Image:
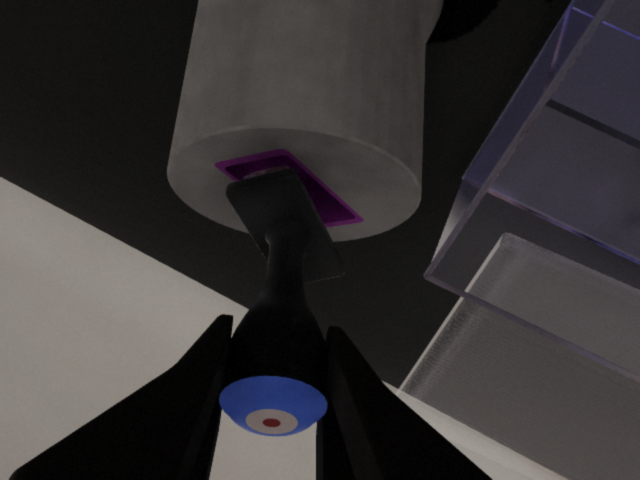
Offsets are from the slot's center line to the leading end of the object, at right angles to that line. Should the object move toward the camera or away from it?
away
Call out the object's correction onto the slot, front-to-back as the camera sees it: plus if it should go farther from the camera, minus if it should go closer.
+3.5 mm
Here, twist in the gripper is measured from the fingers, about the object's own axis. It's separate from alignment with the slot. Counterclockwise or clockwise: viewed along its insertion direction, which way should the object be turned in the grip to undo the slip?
It should be turned clockwise in the grip.
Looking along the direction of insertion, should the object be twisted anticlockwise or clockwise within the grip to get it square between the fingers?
clockwise
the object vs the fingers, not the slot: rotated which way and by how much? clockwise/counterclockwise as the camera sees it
counterclockwise, 28.2°
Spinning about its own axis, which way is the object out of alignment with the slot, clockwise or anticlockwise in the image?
It's out clockwise.
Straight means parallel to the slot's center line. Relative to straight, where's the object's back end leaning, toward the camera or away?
It's leaning toward the camera.
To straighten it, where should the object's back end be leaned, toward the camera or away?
It should be leaned away from the camera.
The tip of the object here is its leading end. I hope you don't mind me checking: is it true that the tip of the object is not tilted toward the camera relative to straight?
Yes
